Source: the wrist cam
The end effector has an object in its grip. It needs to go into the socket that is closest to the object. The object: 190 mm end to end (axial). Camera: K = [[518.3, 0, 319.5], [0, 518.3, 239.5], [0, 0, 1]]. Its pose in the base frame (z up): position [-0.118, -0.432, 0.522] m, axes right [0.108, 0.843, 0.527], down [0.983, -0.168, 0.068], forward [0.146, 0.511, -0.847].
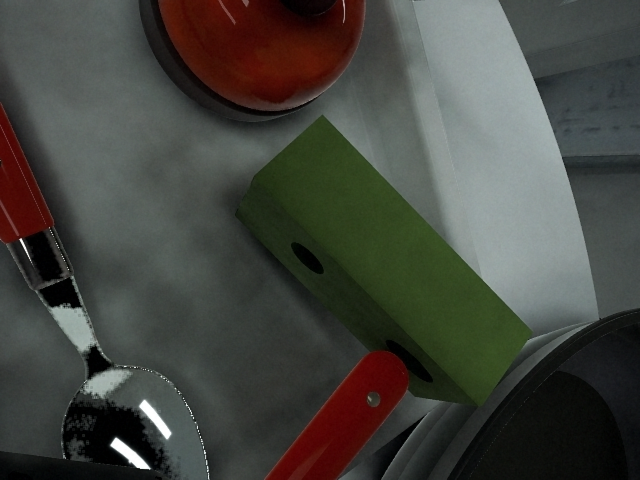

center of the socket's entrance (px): (408, 361)
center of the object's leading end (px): (398, 358)
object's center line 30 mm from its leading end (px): (338, 432)
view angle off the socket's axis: 73°
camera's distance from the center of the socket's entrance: 17.0 cm
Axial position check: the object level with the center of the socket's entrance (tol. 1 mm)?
yes
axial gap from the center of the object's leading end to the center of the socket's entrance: 0.4 mm
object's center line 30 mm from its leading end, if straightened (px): (338, 432)
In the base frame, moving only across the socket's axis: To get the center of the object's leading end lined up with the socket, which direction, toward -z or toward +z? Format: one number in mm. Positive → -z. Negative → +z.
-5.0
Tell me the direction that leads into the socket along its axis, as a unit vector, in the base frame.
[-0.54, 0.84, 0.00]
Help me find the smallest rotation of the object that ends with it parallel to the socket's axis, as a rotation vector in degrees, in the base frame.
[0, 0, 1]
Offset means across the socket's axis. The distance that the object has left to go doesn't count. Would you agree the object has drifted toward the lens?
No
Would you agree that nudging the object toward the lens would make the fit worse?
No
